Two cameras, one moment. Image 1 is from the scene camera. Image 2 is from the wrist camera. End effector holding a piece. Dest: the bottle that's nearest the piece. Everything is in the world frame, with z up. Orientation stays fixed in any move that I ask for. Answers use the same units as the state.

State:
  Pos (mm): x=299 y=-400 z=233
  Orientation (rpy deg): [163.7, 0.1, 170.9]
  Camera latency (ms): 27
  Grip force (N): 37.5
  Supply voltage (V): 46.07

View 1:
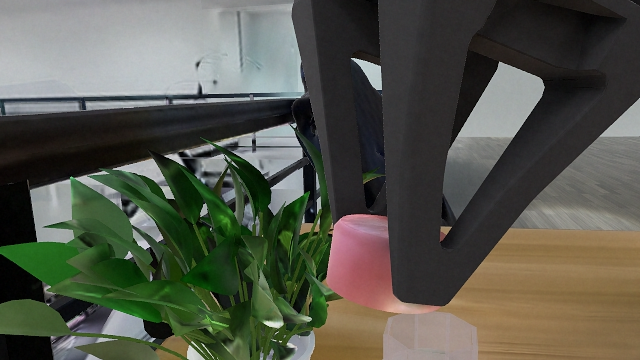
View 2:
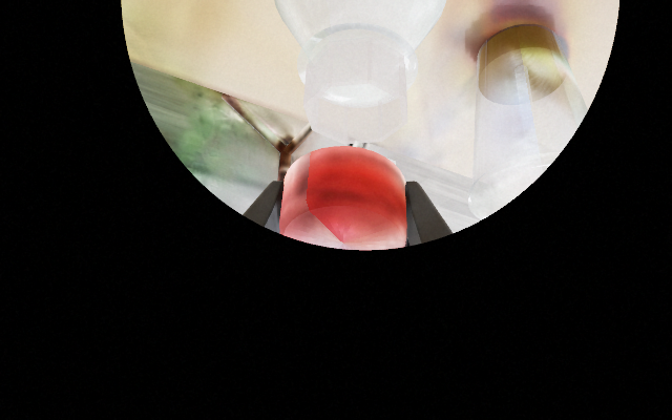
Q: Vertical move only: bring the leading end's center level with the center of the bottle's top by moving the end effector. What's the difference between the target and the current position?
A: x=0 y=0 z=-14
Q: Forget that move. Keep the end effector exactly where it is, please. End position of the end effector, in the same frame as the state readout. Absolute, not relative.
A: x=299 y=-400 z=233
